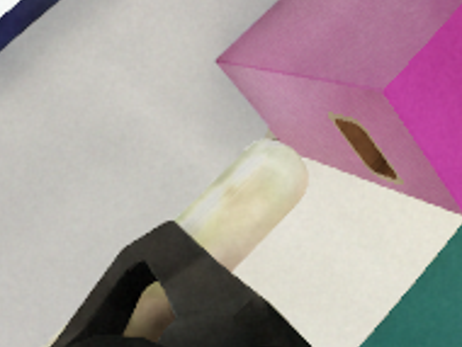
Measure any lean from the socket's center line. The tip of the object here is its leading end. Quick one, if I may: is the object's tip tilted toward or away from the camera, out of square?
Away

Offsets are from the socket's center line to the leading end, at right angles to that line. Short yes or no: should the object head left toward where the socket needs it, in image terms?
No
